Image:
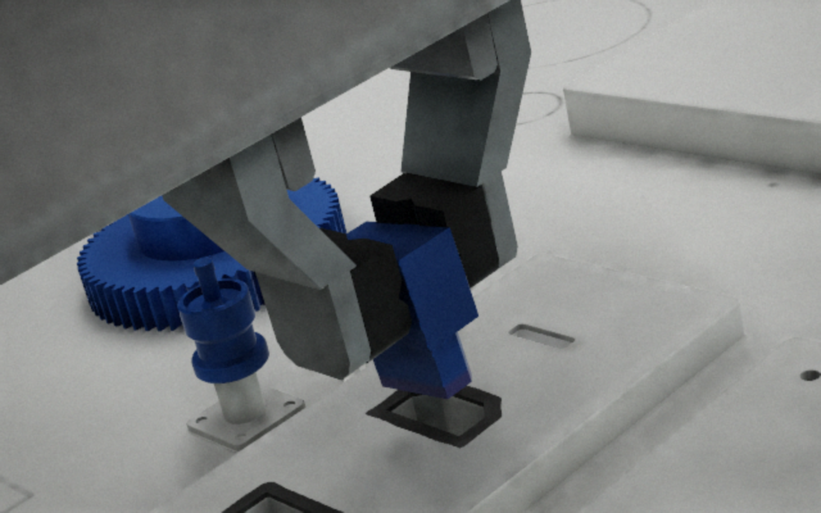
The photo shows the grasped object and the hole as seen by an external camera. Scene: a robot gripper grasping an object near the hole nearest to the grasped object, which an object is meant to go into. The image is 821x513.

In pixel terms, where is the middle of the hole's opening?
(441, 408)

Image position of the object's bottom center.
(430, 381)

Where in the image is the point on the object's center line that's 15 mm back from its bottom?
(403, 303)

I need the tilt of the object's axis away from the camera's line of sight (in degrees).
66

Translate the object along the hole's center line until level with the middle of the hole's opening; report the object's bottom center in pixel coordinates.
(441, 427)

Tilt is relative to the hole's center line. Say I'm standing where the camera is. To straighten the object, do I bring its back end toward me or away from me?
Toward

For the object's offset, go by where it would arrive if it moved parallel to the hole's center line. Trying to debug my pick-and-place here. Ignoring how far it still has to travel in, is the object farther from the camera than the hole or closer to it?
Closer

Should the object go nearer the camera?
No

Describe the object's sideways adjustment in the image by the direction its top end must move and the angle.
Right, 5°

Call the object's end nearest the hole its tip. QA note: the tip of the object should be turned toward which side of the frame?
Left
